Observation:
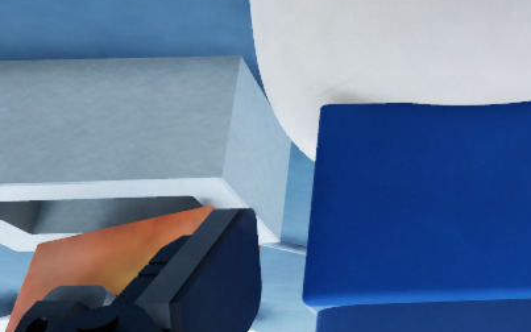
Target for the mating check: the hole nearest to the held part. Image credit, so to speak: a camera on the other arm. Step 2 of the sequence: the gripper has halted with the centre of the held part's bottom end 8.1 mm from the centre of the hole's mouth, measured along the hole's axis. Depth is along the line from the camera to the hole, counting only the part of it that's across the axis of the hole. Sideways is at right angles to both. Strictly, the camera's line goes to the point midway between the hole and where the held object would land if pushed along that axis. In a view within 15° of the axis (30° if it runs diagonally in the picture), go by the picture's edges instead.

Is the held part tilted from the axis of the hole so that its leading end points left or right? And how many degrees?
Right, 3.2°
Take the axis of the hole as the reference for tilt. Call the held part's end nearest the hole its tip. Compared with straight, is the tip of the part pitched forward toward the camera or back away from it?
The tip is pitched back away from the camera.
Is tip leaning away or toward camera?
away
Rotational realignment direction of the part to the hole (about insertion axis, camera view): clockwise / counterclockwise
clockwise
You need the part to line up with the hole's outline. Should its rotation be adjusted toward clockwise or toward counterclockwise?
It should be adjusted toward clockwise.
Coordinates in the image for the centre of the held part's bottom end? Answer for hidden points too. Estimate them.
(152, 245)
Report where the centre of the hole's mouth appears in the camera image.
(106, 216)
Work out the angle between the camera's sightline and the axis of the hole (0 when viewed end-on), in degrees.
74.1°
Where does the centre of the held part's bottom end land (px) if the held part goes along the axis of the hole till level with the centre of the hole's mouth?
(157, 221)
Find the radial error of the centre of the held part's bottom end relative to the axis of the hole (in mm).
15.3 mm
